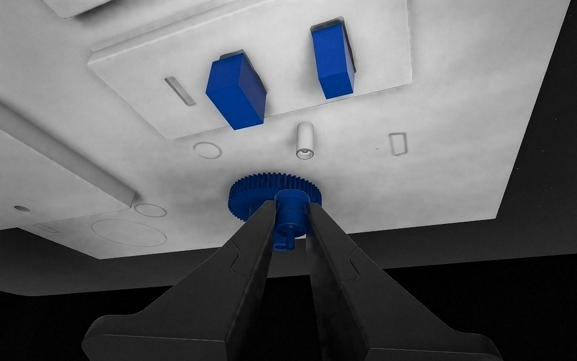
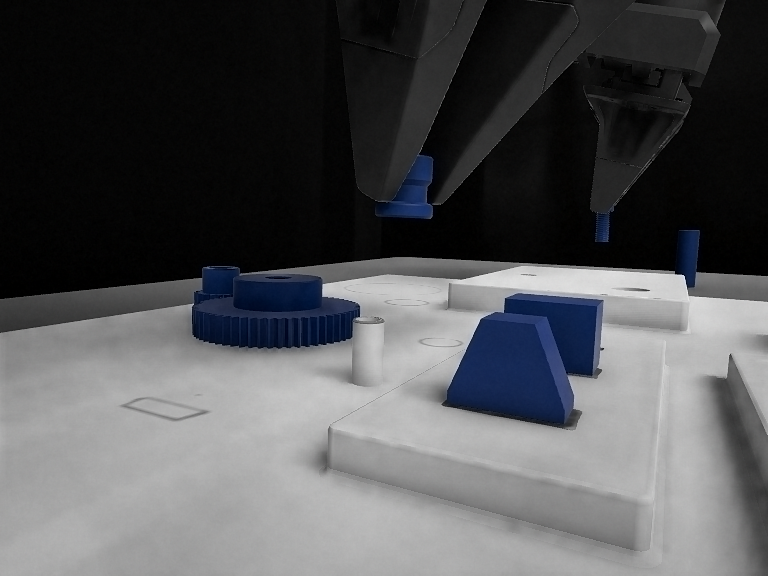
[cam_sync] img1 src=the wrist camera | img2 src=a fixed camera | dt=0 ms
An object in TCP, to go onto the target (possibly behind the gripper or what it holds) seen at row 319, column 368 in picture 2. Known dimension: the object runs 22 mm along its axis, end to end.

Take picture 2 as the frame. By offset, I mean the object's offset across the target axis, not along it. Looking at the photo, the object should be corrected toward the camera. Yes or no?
No
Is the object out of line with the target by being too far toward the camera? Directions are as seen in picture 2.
Yes
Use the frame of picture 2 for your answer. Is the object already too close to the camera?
Yes
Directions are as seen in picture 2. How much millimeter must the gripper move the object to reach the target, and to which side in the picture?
8.4 mm to the left
